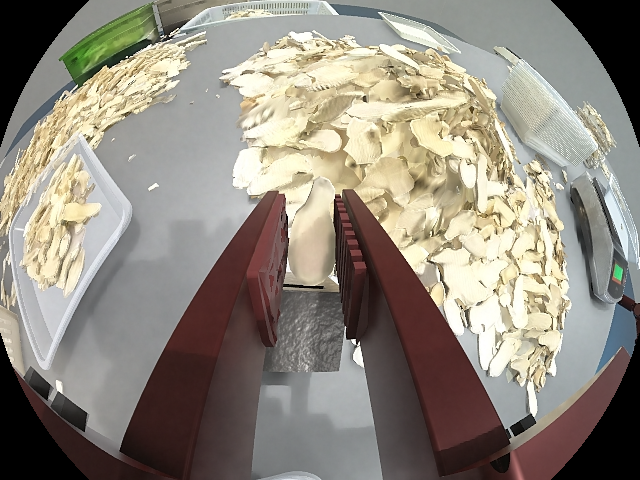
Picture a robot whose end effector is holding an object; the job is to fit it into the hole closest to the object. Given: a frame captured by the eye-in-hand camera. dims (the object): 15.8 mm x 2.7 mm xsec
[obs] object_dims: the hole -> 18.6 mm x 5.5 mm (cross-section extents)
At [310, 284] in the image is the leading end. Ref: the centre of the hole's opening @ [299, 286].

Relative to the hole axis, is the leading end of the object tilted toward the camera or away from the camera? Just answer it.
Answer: Away

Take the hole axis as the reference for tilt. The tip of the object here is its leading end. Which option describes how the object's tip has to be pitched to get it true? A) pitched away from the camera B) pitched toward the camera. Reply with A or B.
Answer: B

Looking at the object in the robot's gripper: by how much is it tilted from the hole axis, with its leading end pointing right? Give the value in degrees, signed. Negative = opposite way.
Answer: -1

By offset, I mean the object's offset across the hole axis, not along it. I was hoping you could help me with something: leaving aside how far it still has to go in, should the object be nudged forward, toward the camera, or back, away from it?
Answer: back

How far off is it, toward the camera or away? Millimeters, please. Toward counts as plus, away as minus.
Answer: +5.8 mm

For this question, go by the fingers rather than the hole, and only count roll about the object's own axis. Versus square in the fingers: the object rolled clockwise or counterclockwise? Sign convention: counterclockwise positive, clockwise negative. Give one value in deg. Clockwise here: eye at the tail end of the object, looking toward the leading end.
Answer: 7

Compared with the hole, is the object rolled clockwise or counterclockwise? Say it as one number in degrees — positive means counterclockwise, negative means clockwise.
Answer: 0

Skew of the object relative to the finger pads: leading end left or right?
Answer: Left
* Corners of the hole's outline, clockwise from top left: [273, 283], [323, 285], [326, 289], [273, 286]
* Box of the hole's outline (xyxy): [273, 283, 326, 289]
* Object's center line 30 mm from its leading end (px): [320, 192]
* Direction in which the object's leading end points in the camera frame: [-0.11, 0.96, 0.25]
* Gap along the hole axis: 2.2 mm
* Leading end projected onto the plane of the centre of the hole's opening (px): [309, 290]
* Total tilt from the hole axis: 14 deg
